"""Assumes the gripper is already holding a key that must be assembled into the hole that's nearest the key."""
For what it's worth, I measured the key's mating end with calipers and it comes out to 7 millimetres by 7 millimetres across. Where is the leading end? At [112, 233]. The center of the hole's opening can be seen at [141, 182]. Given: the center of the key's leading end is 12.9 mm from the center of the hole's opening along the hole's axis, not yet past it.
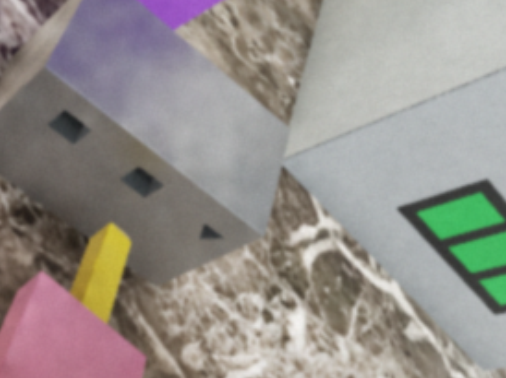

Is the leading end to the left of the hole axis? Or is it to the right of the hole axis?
Left
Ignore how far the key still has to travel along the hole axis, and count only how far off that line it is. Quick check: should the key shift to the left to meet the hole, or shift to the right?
It should shift to the right.
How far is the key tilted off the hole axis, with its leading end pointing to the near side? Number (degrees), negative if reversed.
-19
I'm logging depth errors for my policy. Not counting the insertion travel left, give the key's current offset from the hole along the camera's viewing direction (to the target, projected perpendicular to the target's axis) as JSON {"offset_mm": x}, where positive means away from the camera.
{"offset_mm": 5.3}
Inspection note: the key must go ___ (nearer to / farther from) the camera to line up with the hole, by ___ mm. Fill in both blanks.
Nearer to, 5.3 mm
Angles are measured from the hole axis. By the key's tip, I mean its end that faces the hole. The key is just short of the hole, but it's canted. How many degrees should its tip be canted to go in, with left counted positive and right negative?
-2°
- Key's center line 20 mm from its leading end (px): [94, 288]
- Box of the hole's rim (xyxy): [119, 166, 164, 197]
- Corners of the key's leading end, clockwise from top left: [95, 232], [111, 218], [130, 234], [113, 248]
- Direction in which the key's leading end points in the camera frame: [0.19, -0.50, 0.85]
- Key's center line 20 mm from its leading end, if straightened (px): [84, 305]
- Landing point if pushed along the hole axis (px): [129, 192]
